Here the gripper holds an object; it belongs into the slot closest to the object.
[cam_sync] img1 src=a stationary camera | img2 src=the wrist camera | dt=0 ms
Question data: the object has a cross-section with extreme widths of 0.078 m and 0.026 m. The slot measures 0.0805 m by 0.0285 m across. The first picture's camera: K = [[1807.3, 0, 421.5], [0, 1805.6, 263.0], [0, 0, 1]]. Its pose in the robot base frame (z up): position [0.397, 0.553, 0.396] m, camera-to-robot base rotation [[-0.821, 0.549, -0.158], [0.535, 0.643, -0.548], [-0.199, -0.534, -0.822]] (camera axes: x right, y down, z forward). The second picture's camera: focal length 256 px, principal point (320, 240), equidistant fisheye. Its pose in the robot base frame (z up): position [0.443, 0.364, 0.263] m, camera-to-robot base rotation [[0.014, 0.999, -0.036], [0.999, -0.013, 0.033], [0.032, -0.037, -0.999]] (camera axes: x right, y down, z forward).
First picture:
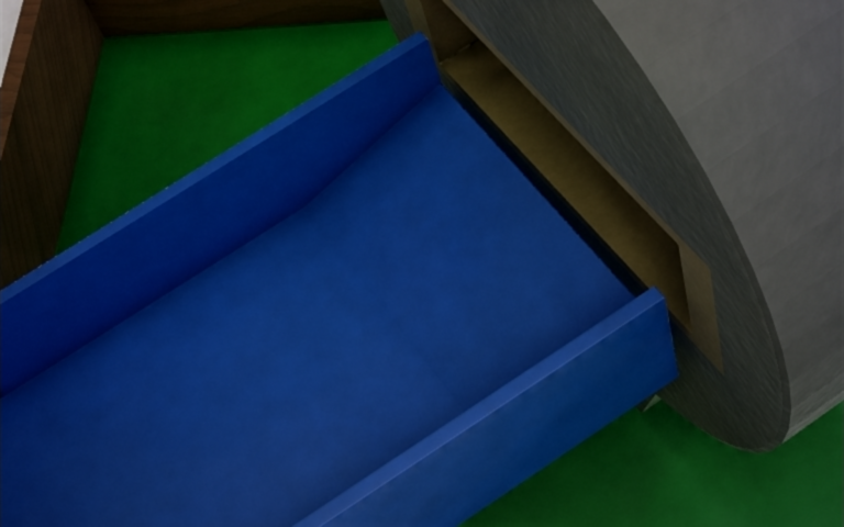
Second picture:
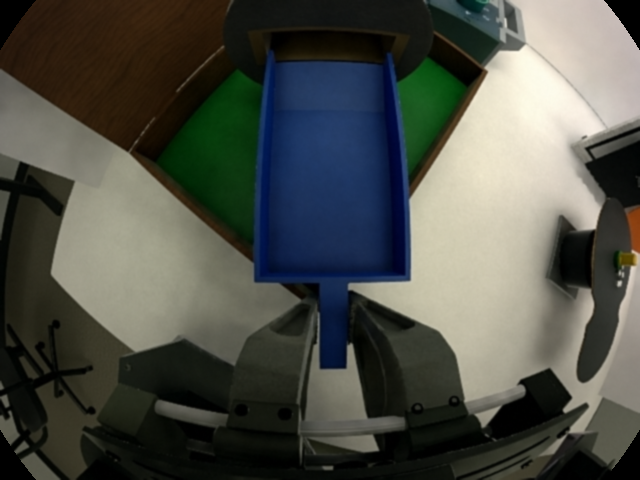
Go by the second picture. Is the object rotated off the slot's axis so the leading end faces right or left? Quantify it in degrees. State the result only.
Right, 1 degree

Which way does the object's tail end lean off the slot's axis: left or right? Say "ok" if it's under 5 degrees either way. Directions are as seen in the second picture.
ok

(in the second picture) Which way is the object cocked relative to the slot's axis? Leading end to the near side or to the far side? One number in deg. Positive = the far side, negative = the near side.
1

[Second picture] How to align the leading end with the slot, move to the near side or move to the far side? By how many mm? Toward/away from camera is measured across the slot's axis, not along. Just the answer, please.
Near side, 12 mm

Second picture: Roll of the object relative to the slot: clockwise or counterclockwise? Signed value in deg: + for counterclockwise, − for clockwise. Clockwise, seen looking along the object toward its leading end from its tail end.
1
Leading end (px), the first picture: (545, 197)
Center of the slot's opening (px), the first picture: (546, 144)
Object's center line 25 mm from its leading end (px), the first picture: (431, 270)
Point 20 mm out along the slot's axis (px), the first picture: (454, 206)
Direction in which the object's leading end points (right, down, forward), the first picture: [0.83, -0.54, 0.16]
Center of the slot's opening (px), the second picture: (328, 45)
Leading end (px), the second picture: (329, 61)
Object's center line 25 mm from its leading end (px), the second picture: (330, 89)
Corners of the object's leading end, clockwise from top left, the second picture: (268, 50), (391, 53), (382, 76), (273, 74)
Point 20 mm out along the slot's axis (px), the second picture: (330, 67)
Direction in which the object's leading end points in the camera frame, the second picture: [0.00, -1.00, 0.05]
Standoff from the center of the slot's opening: 3 mm
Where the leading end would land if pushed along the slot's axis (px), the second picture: (329, 57)
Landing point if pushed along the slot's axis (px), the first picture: (559, 187)

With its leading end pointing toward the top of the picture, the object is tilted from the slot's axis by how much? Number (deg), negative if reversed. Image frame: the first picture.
-1
